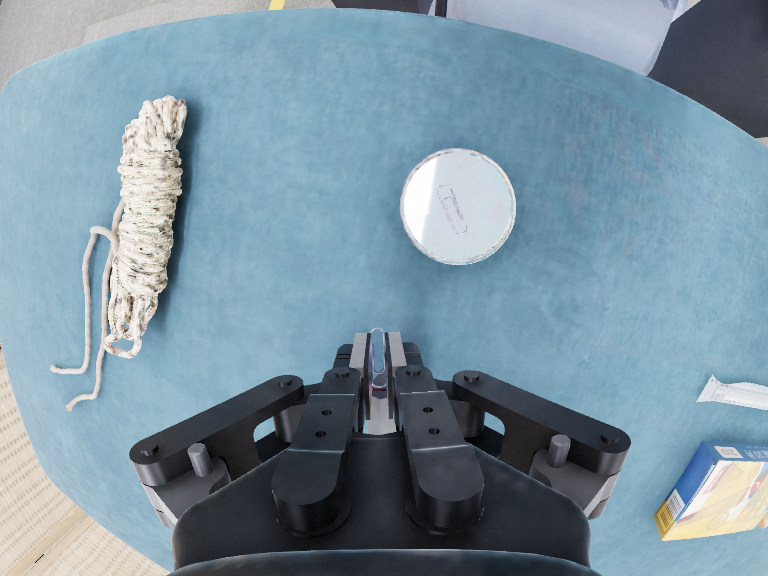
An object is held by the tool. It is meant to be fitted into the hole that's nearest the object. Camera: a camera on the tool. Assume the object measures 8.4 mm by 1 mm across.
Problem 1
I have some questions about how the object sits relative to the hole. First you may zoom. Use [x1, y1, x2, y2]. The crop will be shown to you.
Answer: [330, 320, 430, 420]
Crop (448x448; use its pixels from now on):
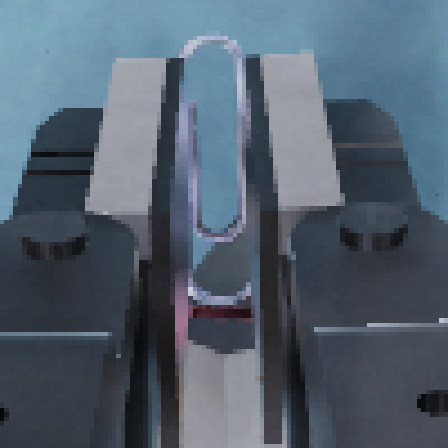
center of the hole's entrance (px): (239, 313)
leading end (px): (223, 305)
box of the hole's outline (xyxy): [190, 305, 288, 321]
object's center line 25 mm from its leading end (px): (214, 69)
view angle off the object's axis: 69°
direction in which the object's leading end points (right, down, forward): [0.03, 1.00, 0.09]
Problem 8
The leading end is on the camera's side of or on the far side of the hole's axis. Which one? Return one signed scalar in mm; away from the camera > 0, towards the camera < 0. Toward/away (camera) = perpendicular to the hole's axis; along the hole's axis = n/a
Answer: -0.3
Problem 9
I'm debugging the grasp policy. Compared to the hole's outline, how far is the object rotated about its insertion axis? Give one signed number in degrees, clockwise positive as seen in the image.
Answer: -26°
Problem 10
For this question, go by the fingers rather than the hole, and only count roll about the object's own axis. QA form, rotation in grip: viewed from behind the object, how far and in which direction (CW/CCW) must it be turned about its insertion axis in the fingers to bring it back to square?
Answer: 14° CW
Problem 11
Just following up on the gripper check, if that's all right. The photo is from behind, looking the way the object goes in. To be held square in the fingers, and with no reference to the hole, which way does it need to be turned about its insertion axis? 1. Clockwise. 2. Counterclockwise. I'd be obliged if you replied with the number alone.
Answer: 1
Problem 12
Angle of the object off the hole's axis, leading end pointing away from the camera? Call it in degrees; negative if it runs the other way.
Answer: -8
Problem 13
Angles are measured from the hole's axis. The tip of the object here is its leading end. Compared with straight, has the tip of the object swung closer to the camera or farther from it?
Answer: closer
